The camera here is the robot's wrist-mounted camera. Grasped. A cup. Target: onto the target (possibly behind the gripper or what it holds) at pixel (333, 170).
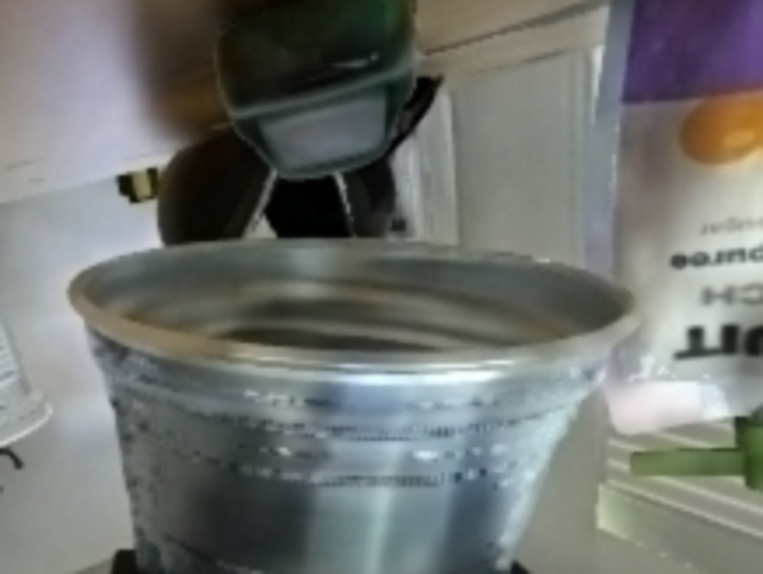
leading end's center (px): (336, 274)
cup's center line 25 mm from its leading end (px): (324, 404)
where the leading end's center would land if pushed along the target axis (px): (322, 172)
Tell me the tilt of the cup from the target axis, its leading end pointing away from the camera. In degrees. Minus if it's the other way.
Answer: -2
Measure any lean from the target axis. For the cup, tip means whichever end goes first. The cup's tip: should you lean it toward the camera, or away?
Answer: away
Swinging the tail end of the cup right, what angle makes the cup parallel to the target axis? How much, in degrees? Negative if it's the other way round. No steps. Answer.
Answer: 13
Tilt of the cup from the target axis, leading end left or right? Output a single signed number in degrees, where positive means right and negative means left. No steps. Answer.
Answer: 13
